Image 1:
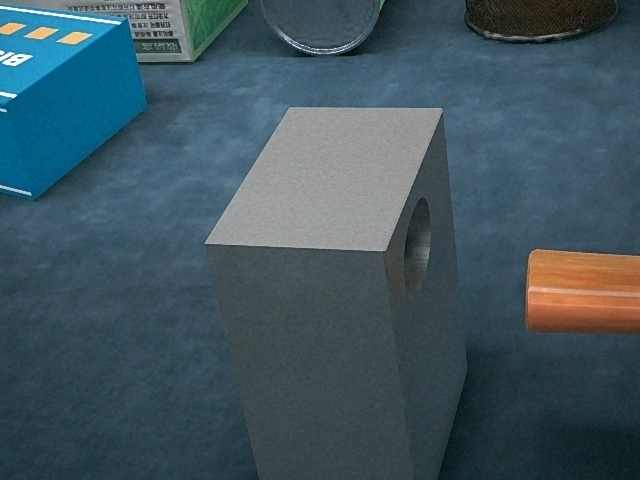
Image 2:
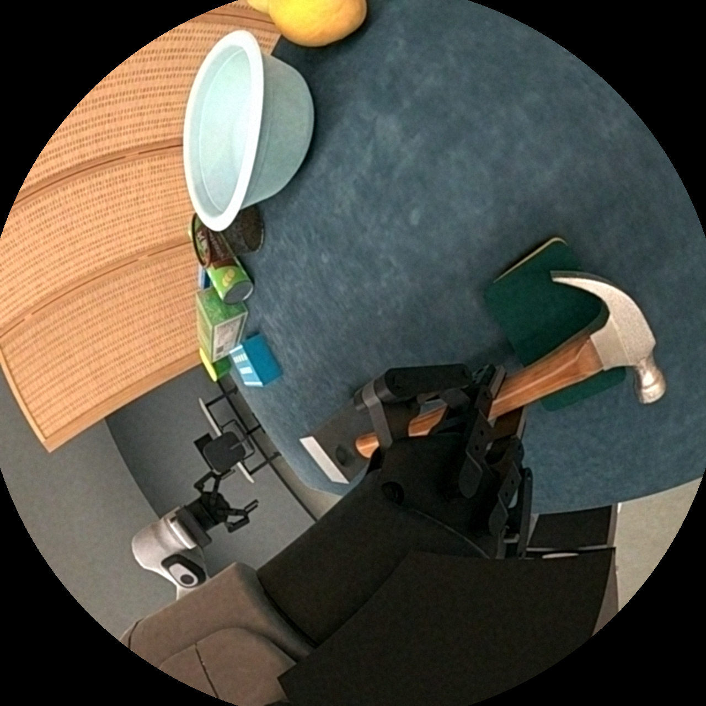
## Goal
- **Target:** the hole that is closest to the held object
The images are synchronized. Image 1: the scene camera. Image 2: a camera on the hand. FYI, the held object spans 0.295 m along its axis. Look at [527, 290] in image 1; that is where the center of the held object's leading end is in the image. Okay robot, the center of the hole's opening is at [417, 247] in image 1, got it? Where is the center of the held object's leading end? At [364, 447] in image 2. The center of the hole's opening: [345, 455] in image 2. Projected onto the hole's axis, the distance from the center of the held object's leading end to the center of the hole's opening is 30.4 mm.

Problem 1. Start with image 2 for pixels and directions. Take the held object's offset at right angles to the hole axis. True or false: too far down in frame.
False
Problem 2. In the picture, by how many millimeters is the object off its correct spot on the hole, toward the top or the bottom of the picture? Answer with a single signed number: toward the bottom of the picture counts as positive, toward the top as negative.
-9 mm
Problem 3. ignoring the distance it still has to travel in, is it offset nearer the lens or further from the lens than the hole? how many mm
further from the lens, 11 mm
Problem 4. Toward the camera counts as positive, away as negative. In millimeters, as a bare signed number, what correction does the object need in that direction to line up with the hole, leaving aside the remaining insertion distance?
11
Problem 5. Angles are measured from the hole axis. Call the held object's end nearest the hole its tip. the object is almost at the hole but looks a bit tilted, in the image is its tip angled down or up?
its tip is angled down.
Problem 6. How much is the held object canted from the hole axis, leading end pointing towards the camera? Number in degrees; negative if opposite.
-0.9
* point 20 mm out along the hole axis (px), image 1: [487, 250]
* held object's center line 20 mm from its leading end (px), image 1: [599, 293]
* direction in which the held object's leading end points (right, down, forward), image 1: [-0.98, -0.03, 0.21]
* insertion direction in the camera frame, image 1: [-0.95, -0.04, 0.31]
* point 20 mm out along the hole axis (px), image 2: [352, 455]
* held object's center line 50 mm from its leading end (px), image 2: [388, 439]
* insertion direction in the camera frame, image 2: [-0.49, 0.36, 0.79]
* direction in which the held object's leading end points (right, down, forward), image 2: [-0.47, 0.45, 0.76]
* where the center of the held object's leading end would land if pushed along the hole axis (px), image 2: [352, 448]
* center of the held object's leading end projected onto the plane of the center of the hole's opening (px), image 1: [423, 285]
